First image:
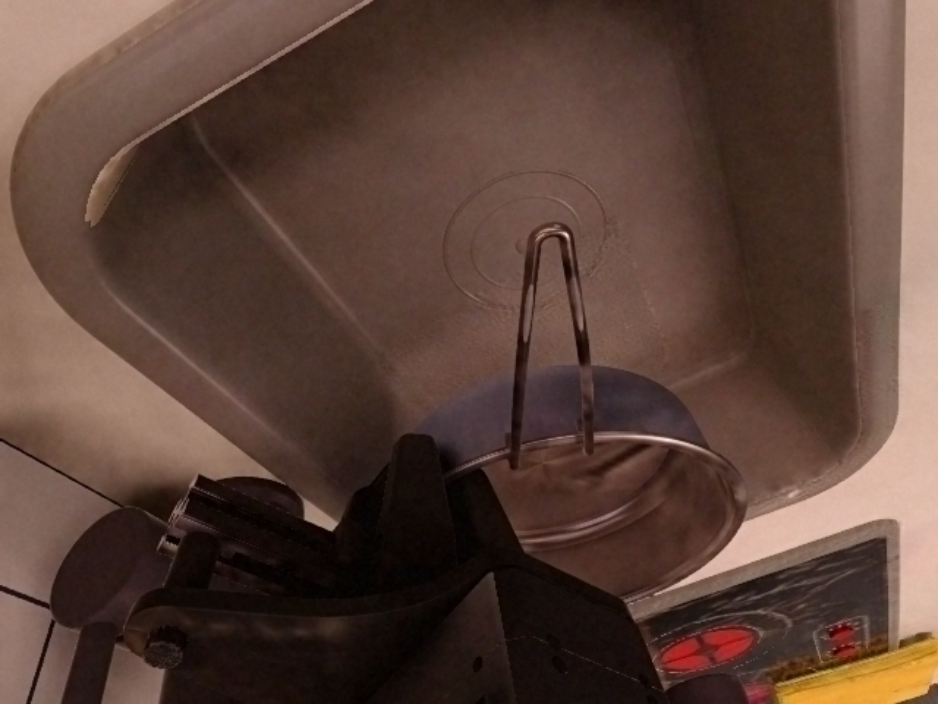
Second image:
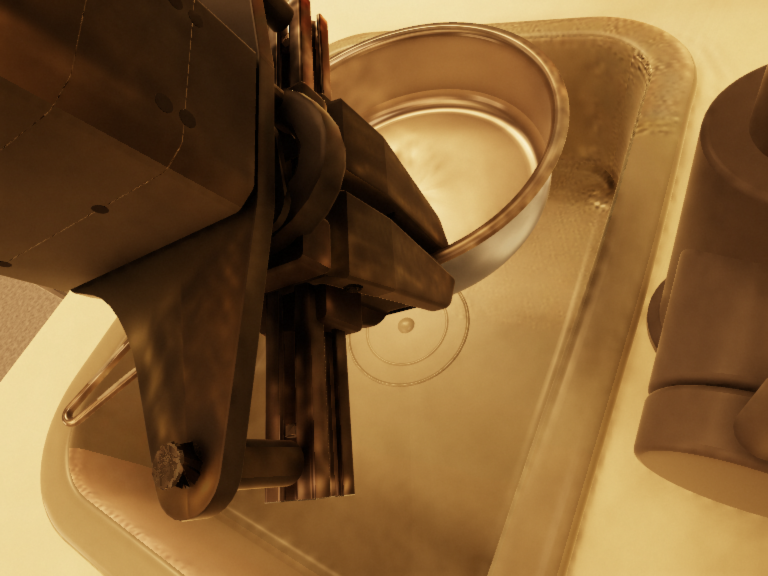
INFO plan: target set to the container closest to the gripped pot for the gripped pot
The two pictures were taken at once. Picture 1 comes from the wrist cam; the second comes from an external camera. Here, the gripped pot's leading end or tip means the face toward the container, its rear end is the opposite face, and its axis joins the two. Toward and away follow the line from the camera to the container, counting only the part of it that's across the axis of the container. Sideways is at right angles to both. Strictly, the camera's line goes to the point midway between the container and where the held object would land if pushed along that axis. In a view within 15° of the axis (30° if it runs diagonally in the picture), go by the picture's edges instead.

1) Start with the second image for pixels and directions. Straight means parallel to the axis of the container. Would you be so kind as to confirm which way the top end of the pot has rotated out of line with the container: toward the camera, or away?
Toward
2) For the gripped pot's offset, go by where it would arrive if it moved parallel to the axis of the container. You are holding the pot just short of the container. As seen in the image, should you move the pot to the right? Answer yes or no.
No
